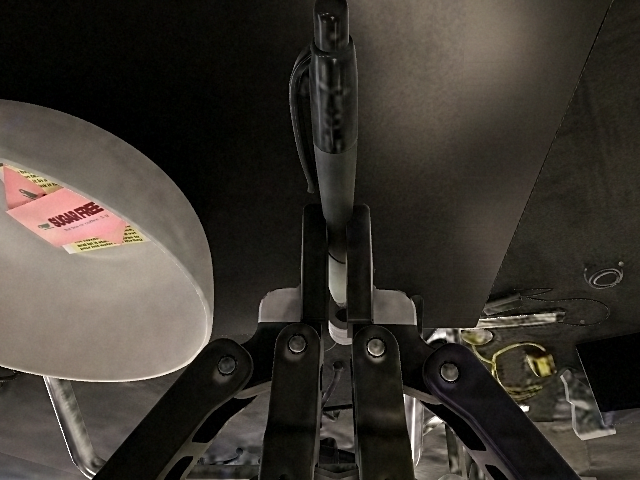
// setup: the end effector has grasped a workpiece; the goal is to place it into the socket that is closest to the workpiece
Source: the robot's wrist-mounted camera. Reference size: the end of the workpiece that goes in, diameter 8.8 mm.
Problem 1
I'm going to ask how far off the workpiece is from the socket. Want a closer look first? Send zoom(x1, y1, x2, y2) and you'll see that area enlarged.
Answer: zoom(290, 260, 390, 360)
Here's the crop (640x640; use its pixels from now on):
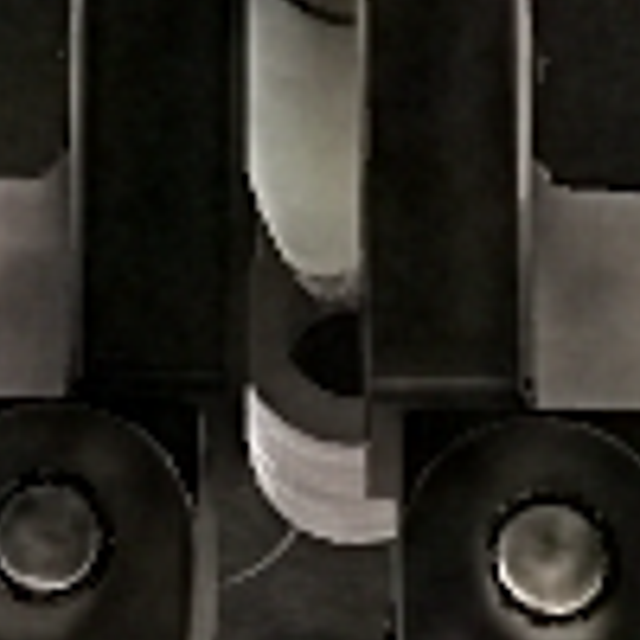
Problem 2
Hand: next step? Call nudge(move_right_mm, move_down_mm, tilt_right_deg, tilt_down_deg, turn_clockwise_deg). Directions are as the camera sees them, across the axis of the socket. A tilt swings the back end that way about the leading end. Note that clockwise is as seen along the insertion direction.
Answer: nudge(2.1, 2.3, 0, 4, 0)
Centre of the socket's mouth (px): [355, 325]
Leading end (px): [325, 271]
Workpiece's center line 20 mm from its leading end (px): [322, 167]
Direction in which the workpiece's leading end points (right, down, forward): [0.05, 0.47, 0.88]
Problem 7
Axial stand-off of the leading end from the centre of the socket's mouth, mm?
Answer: Hard to tell when looking along the axis: probably 0 to 17 mm. A side view would help.
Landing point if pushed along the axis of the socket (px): [326, 295]
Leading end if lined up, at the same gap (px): [355, 302]
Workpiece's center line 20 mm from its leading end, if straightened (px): [323, 188]
